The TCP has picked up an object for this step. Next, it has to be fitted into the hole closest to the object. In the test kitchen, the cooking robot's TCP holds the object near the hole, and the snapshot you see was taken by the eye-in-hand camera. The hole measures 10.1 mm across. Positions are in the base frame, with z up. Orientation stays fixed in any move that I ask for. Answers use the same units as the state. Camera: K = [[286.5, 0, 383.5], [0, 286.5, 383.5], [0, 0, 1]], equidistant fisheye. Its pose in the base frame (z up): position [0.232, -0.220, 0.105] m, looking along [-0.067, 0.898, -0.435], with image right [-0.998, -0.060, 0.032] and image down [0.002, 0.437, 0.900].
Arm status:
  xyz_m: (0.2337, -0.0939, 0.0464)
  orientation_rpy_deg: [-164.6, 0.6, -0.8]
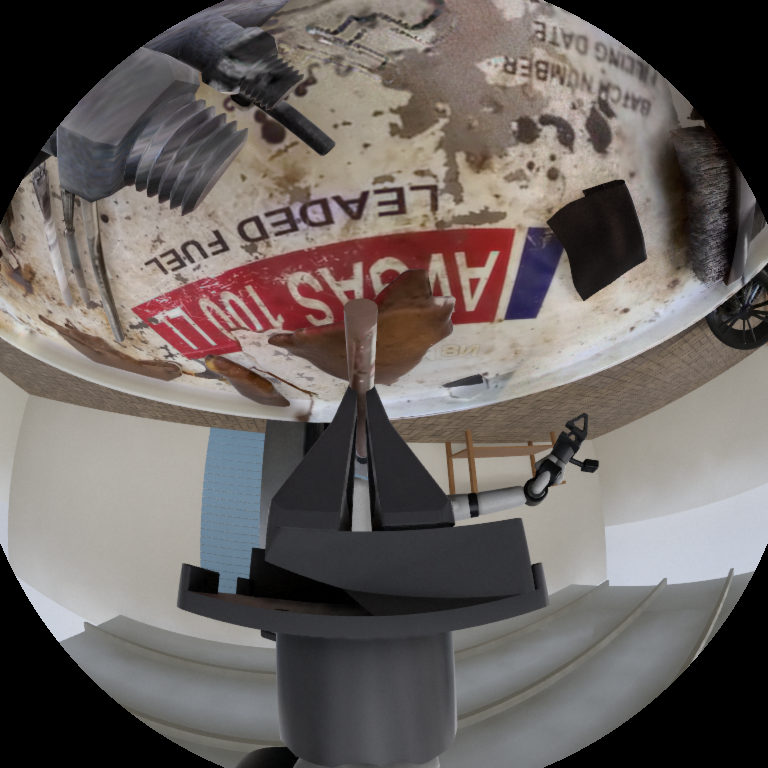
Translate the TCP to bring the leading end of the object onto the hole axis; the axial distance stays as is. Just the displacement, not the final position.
(-0.0001, 0.0000, 0.0003)
